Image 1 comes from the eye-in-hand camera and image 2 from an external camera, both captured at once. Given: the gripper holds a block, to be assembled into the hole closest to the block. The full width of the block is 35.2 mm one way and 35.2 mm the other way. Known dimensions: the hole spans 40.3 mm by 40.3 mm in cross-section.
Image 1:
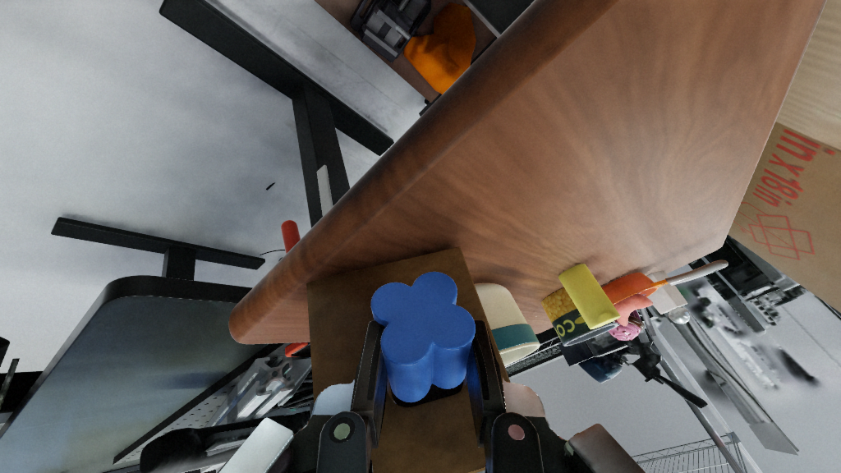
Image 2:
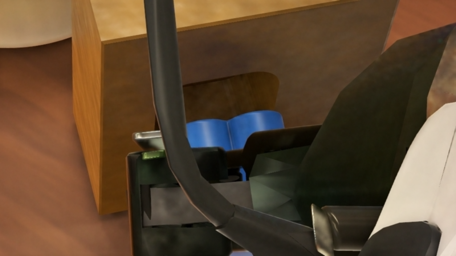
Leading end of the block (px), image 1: [422, 357]
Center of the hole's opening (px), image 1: [422, 356]
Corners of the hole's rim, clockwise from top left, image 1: [375, 327], [449, 308], [474, 388], [390, 413]
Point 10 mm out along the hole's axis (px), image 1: [422, 352]
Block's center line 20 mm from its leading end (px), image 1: [422, 336]
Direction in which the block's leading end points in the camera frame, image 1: [0.02, 0.70, 0.71]
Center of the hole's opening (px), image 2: [215, 112]
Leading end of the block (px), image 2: [224, 132]
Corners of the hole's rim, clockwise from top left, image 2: [157, 89], [283, 66], [269, 133], [152, 155]
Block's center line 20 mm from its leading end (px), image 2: [236, 192]
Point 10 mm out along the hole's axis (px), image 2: [223, 138]
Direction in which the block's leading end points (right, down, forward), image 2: [-0.18, -0.94, 0.30]
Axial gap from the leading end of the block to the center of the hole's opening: 9.2 mm
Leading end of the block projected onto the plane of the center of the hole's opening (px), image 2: [217, 108]
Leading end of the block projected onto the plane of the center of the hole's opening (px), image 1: [422, 360]
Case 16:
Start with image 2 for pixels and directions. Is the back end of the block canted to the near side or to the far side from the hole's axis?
Far side
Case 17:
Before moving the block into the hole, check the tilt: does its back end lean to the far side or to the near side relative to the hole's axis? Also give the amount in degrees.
11.4 deg to the far side
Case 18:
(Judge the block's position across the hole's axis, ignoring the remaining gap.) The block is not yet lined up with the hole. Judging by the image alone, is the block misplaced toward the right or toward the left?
Toward the right
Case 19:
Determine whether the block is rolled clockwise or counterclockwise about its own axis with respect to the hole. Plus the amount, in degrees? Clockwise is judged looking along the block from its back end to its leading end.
4.4 deg counterclockwise
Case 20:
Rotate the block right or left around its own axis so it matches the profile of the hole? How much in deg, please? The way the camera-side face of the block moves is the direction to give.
4.4 deg right
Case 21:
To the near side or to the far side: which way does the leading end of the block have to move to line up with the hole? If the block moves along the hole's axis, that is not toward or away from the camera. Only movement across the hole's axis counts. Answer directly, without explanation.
Far side
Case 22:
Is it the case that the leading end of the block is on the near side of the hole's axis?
Yes
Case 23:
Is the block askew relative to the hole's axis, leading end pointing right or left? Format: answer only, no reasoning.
Right
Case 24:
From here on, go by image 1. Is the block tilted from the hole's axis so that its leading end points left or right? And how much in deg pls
0.1 deg right
